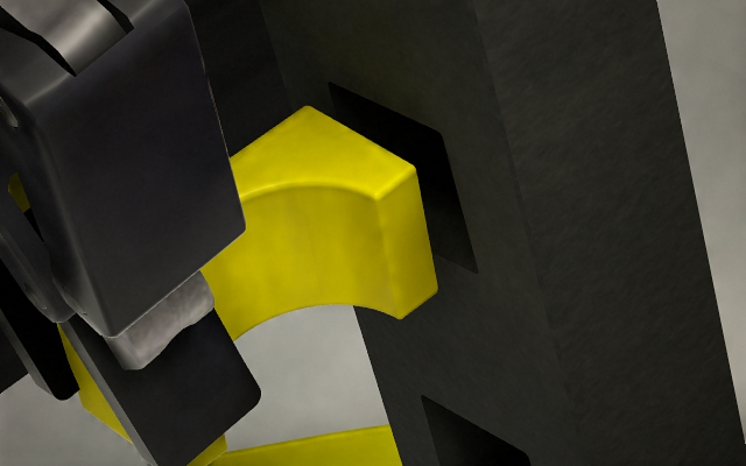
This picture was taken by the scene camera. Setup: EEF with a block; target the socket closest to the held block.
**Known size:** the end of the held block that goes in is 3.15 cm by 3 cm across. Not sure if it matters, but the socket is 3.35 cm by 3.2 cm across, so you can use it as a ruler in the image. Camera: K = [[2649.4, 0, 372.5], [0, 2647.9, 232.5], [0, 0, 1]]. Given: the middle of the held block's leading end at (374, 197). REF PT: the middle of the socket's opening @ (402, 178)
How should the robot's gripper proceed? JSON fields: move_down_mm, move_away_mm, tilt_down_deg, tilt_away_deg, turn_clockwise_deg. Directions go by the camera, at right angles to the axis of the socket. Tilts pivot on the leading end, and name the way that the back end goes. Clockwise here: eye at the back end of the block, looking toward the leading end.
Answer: {"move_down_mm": 0.2, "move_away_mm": -0.5, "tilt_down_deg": 0, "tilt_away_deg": 1, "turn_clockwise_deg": -6}
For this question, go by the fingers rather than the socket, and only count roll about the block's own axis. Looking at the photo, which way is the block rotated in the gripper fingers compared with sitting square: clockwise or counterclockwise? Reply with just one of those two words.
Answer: clockwise
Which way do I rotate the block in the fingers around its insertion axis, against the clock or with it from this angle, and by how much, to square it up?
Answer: Against the clock, 12.5°
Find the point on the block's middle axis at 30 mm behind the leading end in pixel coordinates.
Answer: (248, 289)
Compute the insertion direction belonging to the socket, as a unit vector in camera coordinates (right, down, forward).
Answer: [0.73, -0.54, 0.42]
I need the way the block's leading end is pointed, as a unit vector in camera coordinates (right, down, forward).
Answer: [0.73, -0.54, 0.43]
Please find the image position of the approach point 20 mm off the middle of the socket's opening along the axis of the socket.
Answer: (319, 239)
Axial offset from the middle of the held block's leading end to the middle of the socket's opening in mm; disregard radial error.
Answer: 6.4 mm
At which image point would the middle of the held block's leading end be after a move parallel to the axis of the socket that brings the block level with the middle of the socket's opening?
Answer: (400, 178)
